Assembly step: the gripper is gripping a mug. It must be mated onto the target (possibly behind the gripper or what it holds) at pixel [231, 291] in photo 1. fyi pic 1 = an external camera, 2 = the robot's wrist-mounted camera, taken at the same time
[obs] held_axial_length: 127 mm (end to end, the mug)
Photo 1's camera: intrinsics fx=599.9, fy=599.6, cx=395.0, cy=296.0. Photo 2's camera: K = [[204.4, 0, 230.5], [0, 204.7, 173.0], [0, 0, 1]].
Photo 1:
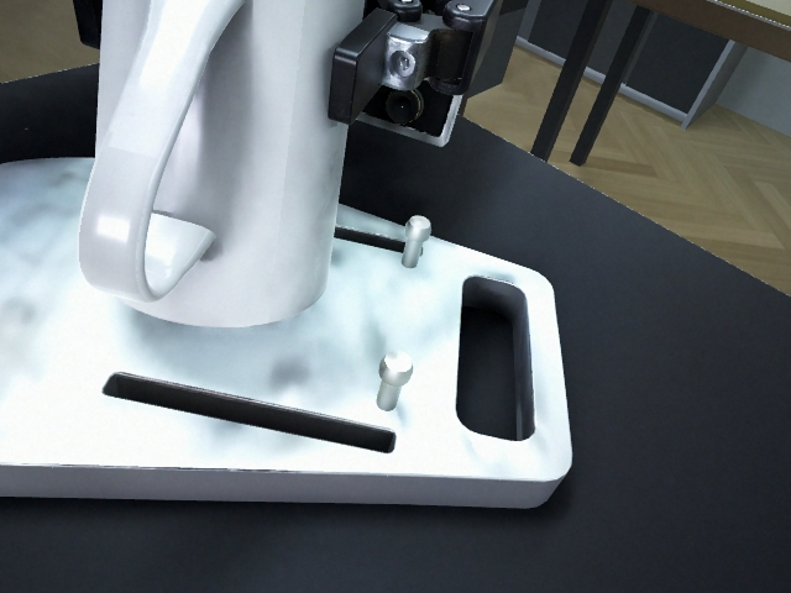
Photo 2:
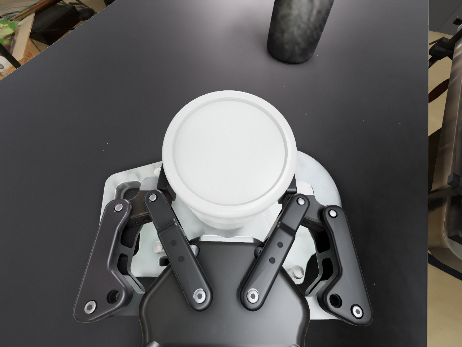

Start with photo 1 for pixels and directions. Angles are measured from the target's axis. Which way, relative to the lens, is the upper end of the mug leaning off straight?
Away from the lens

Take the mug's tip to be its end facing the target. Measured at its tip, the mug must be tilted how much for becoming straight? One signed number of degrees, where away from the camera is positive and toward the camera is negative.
+12°

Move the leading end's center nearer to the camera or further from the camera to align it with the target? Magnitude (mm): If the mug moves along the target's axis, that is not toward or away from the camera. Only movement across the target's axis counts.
Further, 6.0 mm

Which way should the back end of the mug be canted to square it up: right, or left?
It should be canted left.
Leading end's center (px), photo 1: x=216, y=263
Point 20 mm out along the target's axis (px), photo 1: x=231, y=254
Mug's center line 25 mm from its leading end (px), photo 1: x=221, y=202
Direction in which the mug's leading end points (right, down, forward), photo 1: [-0.23, 0.84, 0.50]
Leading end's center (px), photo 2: x=226, y=189
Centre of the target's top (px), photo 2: x=224, y=202
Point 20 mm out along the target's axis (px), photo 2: x=224, y=196
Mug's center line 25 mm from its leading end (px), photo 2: x=226, y=185
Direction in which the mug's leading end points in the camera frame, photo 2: [-0.04, 0.24, 0.97]
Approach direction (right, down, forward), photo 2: [-0.03, 0.45, 0.89]
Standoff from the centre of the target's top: 20.5 mm
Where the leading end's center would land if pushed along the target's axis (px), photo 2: x=226, y=196
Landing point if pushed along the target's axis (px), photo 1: x=217, y=301
